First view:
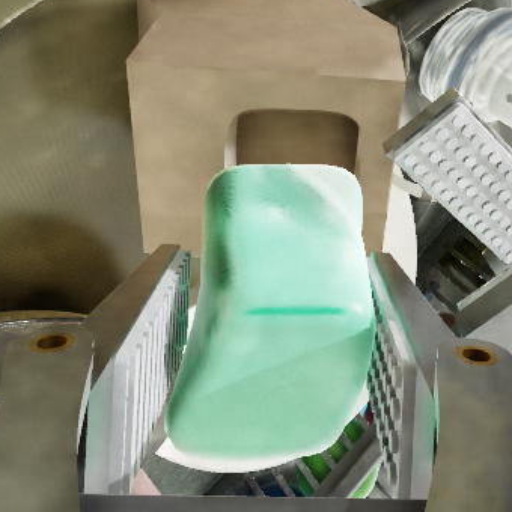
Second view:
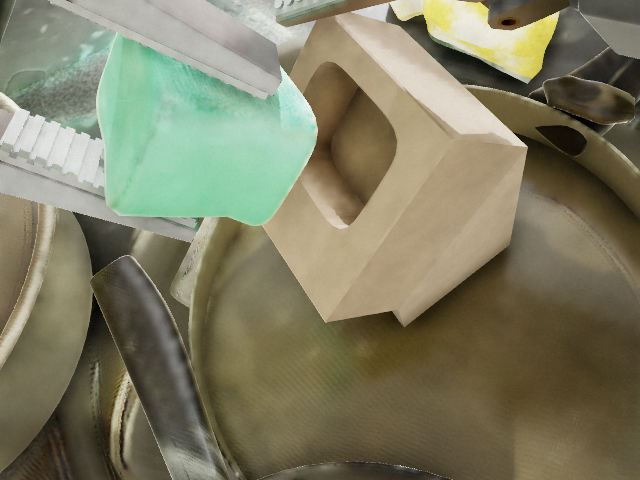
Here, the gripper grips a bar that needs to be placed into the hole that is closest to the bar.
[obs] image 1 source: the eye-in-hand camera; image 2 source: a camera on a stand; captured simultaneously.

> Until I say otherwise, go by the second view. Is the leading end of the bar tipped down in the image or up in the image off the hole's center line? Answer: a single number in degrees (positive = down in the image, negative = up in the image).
5
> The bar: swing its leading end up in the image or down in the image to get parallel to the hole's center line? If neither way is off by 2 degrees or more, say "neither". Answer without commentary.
Up
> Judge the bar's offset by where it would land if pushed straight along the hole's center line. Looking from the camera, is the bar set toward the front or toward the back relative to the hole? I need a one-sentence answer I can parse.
It is set toward the back.
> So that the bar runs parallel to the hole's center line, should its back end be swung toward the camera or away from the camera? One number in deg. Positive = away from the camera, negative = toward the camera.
-1
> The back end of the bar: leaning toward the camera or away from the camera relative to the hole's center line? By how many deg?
Away, 1 degree
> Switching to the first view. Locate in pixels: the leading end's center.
(280, 240)
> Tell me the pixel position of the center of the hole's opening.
(290, 176)
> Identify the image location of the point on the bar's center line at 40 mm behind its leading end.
(271, 374)
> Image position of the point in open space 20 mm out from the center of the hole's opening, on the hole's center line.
(284, 221)
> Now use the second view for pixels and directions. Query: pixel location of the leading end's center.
(258, 135)
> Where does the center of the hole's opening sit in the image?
(333, 144)
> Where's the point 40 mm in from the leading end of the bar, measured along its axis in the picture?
(131, 111)
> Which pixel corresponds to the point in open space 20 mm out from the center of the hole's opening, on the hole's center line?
(286, 141)
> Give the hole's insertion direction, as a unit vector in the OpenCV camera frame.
[0.74, -0.04, 0.67]
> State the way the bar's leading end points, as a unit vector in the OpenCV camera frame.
[0.75, 0.04, 0.66]
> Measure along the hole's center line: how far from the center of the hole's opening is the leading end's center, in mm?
29.4 mm
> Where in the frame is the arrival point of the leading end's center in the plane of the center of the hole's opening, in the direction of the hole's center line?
(331, 141)
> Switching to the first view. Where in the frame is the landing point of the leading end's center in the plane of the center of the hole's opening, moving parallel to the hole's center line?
(290, 171)
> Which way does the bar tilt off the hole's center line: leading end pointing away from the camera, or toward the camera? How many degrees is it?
Away, 4 degrees
